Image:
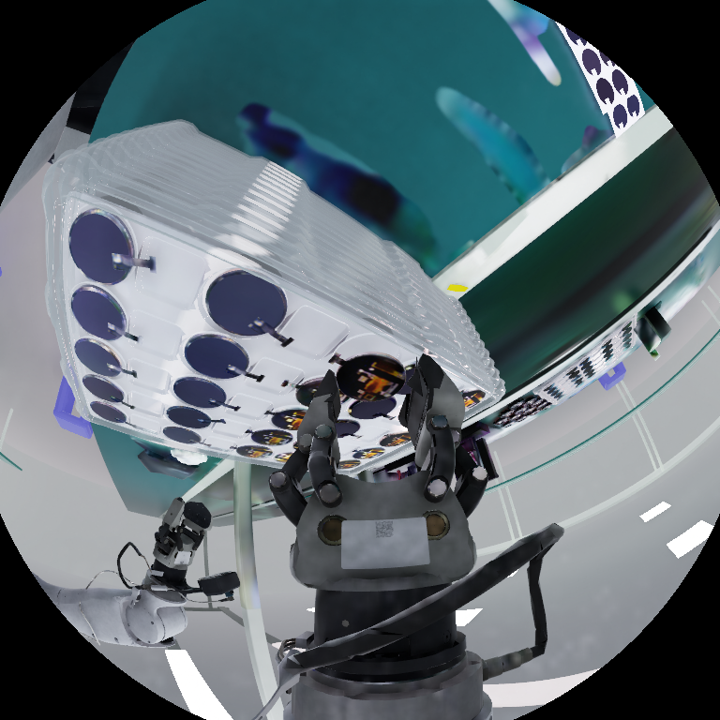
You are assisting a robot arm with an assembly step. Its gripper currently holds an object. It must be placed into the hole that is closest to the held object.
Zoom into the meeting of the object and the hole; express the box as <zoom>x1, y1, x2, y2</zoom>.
<zoom>290, 300, 430, 440</zoom>
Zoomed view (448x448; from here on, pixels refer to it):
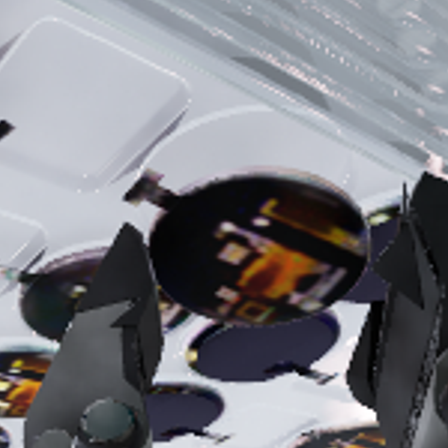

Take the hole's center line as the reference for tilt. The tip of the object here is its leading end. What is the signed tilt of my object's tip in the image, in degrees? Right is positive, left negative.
7°

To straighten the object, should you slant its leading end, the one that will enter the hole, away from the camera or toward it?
toward
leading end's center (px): [258, 246]
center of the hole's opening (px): [247, 191]
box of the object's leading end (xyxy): [146, 163, 369, 316]
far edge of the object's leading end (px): [271, 315]
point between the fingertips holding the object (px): [258, 243]
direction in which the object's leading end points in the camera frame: [-0.01, -0.69, 0.72]
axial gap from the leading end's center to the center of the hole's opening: 14.9 mm
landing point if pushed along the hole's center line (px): [246, 190]
